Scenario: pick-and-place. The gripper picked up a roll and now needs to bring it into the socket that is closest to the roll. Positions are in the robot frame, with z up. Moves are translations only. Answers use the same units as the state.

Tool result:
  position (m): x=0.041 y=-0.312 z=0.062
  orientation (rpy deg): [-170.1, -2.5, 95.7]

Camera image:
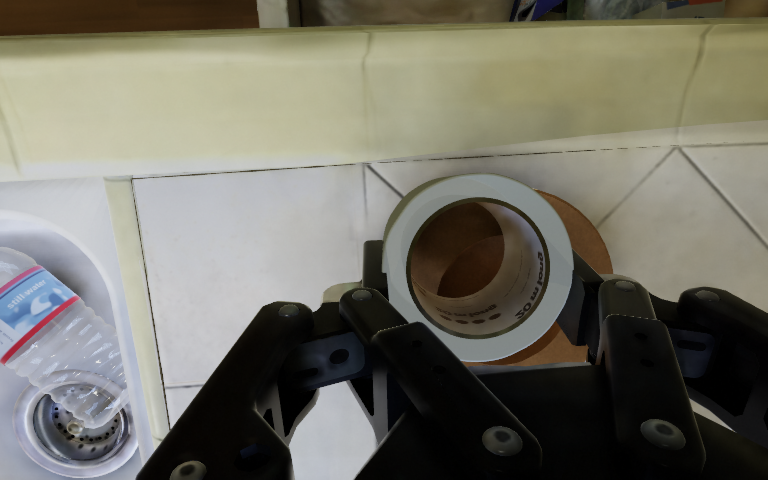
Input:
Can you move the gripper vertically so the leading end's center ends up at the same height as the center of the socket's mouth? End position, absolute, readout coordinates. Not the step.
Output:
x=0.041 y=-0.312 z=0.056
